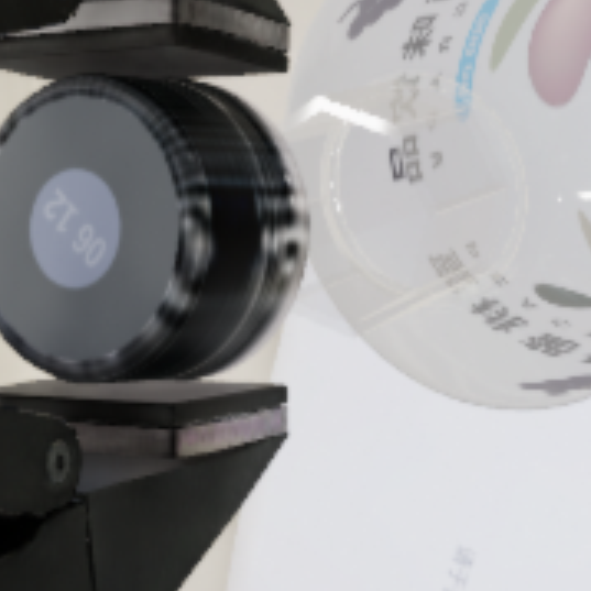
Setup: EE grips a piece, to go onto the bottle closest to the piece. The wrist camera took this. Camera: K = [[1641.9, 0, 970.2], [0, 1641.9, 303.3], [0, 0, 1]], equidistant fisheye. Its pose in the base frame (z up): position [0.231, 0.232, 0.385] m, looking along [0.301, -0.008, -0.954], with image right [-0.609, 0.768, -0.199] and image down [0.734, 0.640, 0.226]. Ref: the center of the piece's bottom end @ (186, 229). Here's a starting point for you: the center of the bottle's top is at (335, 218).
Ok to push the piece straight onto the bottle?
Not yet. Swing the piece's tail end 10 deg toward the bottom of the picture and 8 deg further from the camera, pivoting on its leading end. Shift the piece 3.9 mm toward the bottom of the picture and 13.4 mm nearer to the camera. Then guide it straight on.
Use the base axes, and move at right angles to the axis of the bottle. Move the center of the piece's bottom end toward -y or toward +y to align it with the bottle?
+y
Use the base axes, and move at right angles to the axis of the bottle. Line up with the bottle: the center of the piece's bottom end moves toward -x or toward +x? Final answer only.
-x
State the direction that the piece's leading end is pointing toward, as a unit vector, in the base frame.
[0.21, 0.06, -0.98]
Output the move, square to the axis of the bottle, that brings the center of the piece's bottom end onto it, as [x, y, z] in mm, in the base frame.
[-8.6, 11.0, 0.0]
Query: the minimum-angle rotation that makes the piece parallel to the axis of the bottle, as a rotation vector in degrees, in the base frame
[-3, 12, 0]
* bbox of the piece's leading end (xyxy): [71, 81, 312, 379]
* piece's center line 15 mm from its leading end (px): (105, 228)
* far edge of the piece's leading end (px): (74, 264)
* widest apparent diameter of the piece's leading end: 297 px
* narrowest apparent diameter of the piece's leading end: 239 px
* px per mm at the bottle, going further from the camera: 7.5
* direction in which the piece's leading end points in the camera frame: [0.11, -0.03, 0.99]
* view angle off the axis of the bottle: 35 deg
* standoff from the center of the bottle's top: 8.8 mm
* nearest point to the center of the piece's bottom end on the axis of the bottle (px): (289, 234)
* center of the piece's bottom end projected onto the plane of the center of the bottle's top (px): (233, 214)
